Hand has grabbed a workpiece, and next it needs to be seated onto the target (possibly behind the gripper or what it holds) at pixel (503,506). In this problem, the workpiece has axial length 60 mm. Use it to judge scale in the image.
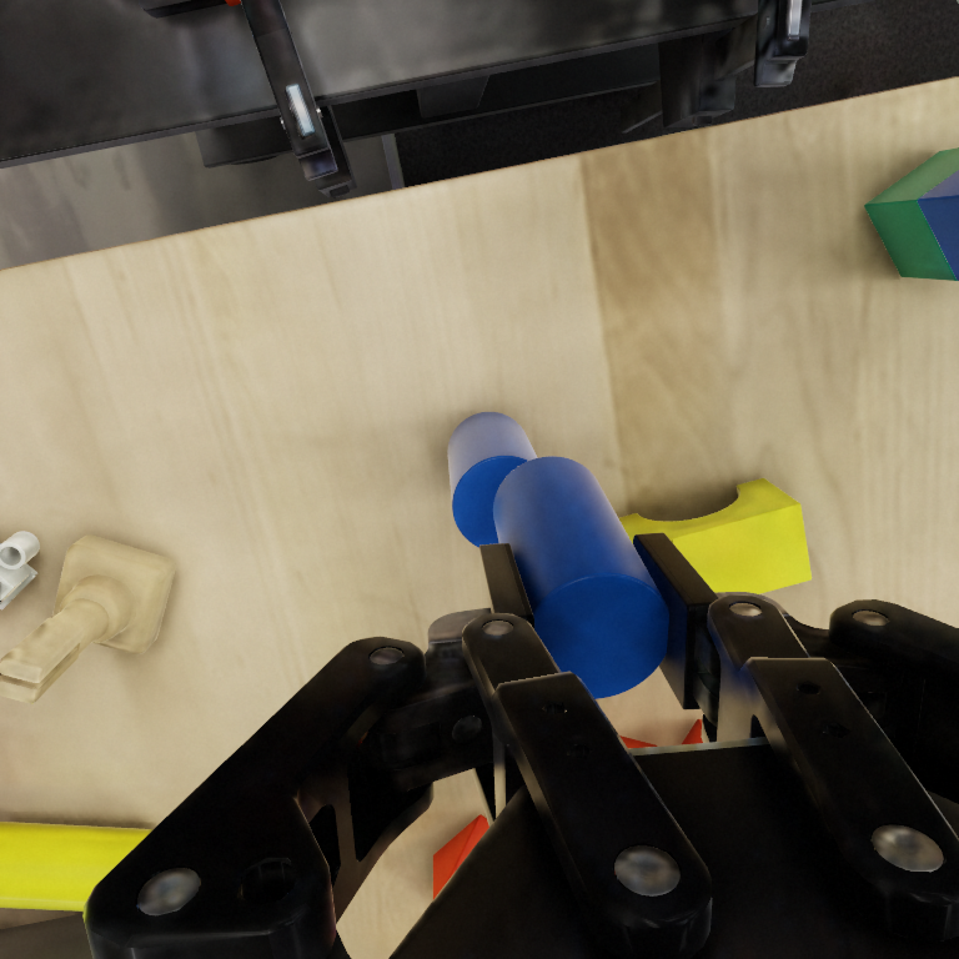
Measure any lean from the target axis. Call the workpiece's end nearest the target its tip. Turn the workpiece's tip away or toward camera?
away

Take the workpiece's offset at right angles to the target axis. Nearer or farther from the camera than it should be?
nearer

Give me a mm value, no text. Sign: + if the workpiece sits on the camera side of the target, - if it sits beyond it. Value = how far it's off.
0.9

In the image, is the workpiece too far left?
No

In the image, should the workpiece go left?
Yes

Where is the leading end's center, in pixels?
(548, 506)

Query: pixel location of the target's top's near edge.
(486, 459)

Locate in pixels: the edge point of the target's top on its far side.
(520, 551)

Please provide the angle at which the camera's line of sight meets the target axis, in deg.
20°

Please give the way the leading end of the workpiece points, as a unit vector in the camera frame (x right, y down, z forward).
[-0.08, -0.40, 0.91]

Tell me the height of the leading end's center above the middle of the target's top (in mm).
14.7 mm

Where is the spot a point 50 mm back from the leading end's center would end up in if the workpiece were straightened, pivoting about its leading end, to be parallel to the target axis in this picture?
(584, 588)

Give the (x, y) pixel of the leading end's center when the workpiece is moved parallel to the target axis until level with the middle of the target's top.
(540, 489)
